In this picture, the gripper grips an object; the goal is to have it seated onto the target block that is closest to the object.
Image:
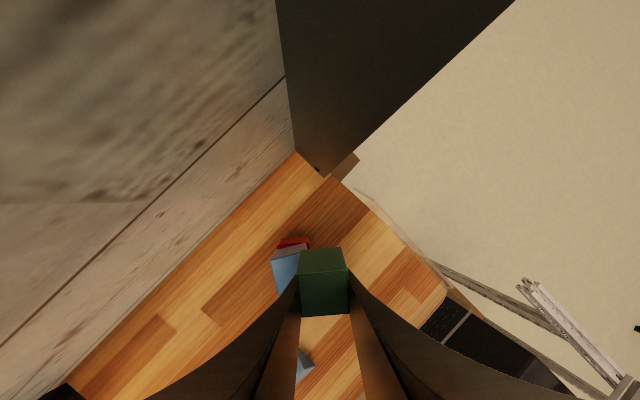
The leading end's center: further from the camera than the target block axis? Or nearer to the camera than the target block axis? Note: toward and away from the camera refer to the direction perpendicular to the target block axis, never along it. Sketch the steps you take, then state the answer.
Leading end at [322, 266], target block at [292, 273]
Gap along the axis ≈ 12.9 mm
Pushed straight on, it lands at [320, 260]
Its miss has a component of 10.7 px nearer to the camera
Scale that way ≈ 1.28 px/mm
Offset = 10.7 / 1.28 = 8.4 mm
Final answer: Nearer
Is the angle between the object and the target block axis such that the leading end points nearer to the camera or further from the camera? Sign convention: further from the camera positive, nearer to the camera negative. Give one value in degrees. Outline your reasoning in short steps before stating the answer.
Leading end at [322, 266]
20 mm back along its center line: [323, 284]
If it were straight, that would be at [325, 277]
The difference has a component of 6.9 px further from the camera
At about 1.63 px/mm, that's 6.9 / 1.63 = 4.2 mm
Its back end leans asin(4.2 / 20) = 12° that way, so its leading end points nearer to the camera
Final answer: -12
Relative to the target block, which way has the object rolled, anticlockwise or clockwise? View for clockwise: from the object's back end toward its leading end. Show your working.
Across its leading end, its midline runs from [301, 267] to [342, 264]
Matched to the target block, that would run from [302, 270] to [342, 262]
So it's rolled about 8° clockwise
Final answer: Clockwise
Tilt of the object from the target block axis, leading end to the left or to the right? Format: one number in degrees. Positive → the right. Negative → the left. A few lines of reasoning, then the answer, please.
Leading end at [322, 266]
20 mm back along its center line: [323, 284]
If it were straight, that would be at [325, 277]
The difference has a component of 2.9 px to the left
At about 1.63 px/mm, that's 2.9 / 1.63 = 1.8 mm
Its back end leans asin(1.8 / 20) = 5° that way, so its leading end points to the right
Final answer: 5
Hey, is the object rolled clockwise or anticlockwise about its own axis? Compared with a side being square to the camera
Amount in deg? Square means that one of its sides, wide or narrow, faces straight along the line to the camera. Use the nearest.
Anticlockwise, 2°
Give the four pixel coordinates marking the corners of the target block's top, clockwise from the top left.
[269, 260], [306, 250], [314, 287], [277, 297]
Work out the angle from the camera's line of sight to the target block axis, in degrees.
22°
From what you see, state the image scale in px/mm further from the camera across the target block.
1.3
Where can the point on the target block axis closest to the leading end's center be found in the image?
[291, 281]
